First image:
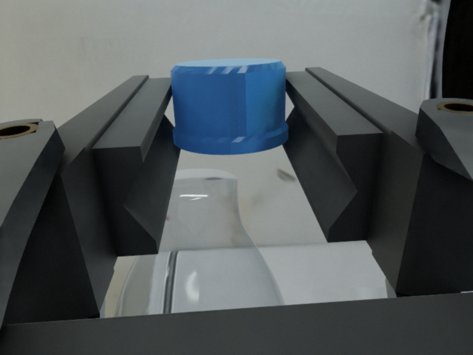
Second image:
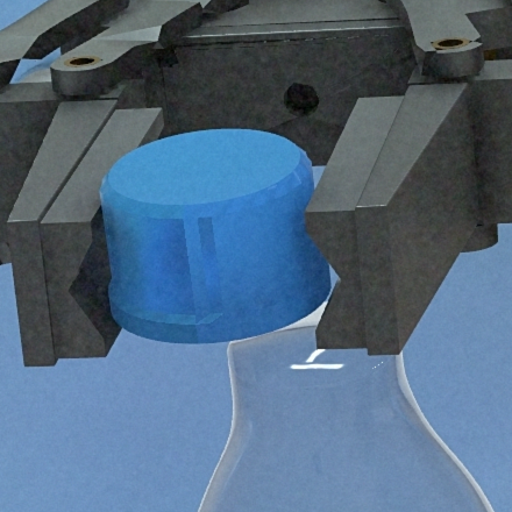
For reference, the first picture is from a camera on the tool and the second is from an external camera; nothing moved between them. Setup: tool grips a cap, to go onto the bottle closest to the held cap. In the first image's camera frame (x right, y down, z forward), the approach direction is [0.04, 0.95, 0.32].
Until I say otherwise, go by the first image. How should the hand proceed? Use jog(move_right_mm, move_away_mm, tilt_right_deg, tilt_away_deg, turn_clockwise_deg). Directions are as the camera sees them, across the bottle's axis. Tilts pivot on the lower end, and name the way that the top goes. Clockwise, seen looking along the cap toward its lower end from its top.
jog(-12.0, -4.8, 0, 3, 0)
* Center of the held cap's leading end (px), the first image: (230, 137)
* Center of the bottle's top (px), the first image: (191, 181)
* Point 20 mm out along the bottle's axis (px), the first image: (185, 110)
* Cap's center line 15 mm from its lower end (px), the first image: (228, 84)
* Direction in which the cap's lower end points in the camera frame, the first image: [0.03, 0.93, 0.37]
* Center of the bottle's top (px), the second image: (313, 342)
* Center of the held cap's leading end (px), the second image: (221, 296)
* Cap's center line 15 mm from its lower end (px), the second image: (209, 202)
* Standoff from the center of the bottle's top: 11 mm
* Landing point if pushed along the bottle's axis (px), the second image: (230, 362)
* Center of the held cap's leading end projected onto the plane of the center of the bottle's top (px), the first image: (232, 174)
